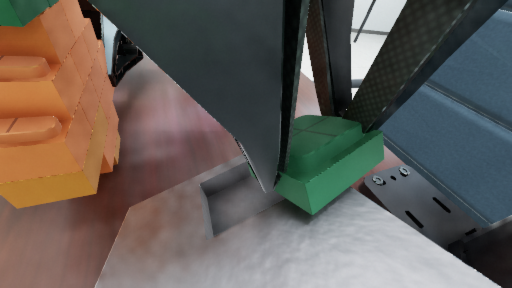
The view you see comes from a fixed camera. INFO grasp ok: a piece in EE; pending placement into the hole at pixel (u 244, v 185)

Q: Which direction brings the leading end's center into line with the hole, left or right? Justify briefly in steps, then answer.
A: Leading end at (311, 168), hole at (244, 185)
Gap along the axis ≈ 3.5 mm
Pushed straight in, it lands at (313, 176)
Its miss has a component of 67.5 px right
Scale that way ≈ 2.7 px/mm
Offset = 67.5 / 2.7 = 25.0 mm
=> Left

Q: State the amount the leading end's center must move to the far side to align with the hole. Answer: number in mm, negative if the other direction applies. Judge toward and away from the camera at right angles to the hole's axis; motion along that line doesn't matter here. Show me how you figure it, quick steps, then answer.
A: Leading end at (311, 168), hole at (244, 185)
Gap along the axis ≈ 3.5 mm
Pushed straight in, it lands at (313, 176)
Its miss has a component of 14.9 px to the near side
Scale that way ≈ 1.58 px/mm
Offset = 14.9 / 1.58 = 9.4 mm
=> +9.4

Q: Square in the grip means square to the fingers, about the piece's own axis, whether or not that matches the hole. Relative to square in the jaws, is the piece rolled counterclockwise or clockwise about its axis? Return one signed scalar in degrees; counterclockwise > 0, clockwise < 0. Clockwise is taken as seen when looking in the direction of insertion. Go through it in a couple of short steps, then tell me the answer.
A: Across its leading end, its midline runs from (275, 191) to (341, 148)
Square in the fingers, that would run from (270, 187) to (348, 151)
So it's rolled about 12° counterclockwise
=> +12

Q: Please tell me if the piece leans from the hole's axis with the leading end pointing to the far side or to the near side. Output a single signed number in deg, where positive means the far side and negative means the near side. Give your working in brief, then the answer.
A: If it were straight, the piece would be seen about 56° from end-on
It's seen about 59° from end-on
Its tail end leans 59 - 56 = 3° to the far side, so its leading end points to the near side
=> -3

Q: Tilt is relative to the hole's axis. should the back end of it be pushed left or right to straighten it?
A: left

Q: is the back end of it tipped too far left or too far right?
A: right

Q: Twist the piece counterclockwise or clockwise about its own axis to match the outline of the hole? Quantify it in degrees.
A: 13° clockwise

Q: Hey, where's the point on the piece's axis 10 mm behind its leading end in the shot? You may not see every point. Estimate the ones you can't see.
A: (305, 141)

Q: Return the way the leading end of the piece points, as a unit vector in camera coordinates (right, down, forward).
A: [0.28, 0.89, 0.35]

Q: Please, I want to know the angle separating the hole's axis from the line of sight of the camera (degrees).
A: 57

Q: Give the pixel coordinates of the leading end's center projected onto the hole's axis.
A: (241, 177)

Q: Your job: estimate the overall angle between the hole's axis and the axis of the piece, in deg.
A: 4
